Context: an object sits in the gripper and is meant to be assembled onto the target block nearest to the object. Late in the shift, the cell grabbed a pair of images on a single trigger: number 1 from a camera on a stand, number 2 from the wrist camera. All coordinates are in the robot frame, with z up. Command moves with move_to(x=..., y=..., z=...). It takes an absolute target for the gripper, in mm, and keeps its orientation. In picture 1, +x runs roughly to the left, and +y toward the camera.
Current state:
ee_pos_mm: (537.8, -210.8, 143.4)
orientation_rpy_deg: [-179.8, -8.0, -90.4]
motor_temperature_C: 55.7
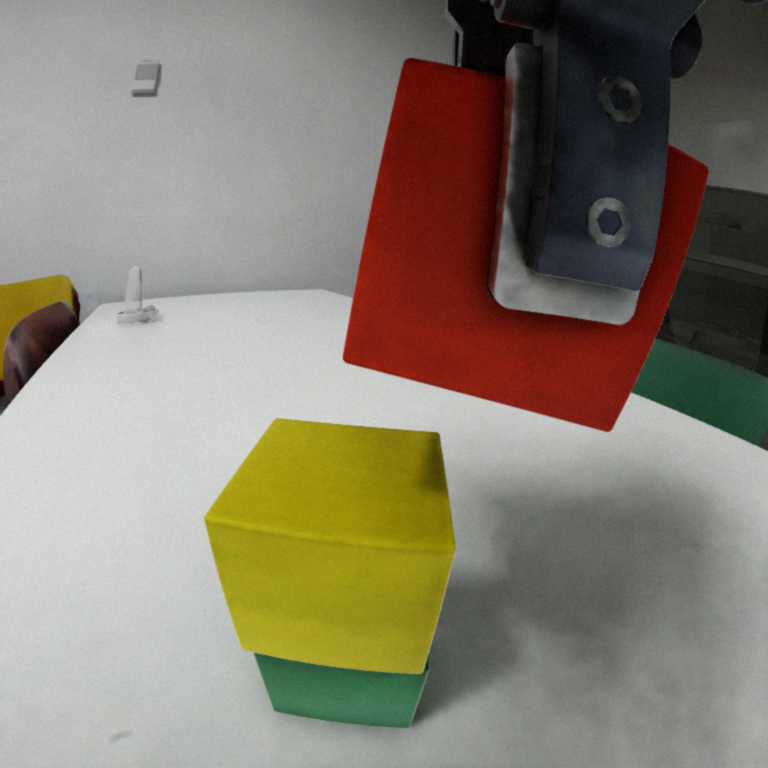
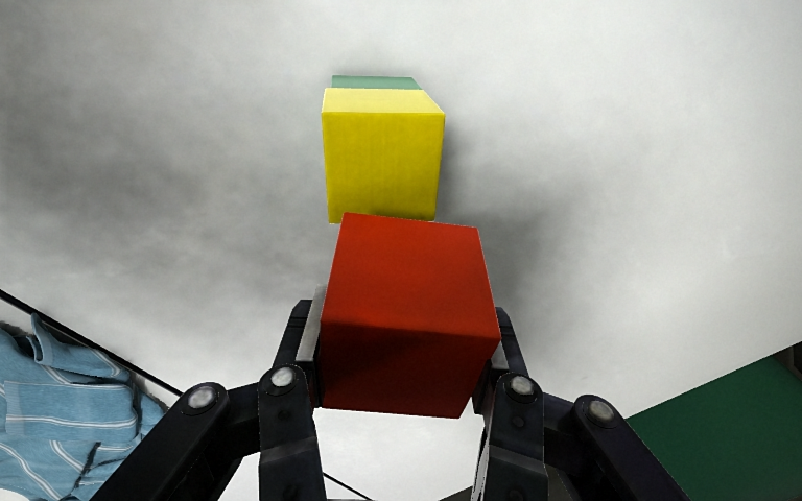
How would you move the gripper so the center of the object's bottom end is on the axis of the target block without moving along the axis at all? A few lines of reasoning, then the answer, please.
Now at (537.8, -210.8, 143.4)
Move by (28.1, 5.2, 0.0)
x: 537.8 + 28.1 = 565.9
y: -210.8 + 5.2 = -205.6
z: 143.4 + 0.0 = 143.4
So: move_to(x=565.9, y=-205.6, z=143.4)
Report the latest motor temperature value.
55.7 C
